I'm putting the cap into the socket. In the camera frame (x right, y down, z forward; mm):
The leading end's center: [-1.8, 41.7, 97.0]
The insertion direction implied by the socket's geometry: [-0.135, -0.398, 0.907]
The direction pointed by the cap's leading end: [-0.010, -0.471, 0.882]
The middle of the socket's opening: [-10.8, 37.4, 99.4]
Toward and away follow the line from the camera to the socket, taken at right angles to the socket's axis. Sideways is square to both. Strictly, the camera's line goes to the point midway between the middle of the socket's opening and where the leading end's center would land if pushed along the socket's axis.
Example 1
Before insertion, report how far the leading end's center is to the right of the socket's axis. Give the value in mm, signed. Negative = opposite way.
8.2
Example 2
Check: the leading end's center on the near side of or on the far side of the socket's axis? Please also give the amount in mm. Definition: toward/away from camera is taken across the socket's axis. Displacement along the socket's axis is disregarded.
far side, 3.4 mm
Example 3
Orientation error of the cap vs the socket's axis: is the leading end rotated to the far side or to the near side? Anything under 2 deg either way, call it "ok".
near side
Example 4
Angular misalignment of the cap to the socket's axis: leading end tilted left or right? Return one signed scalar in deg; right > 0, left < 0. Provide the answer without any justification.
7.4
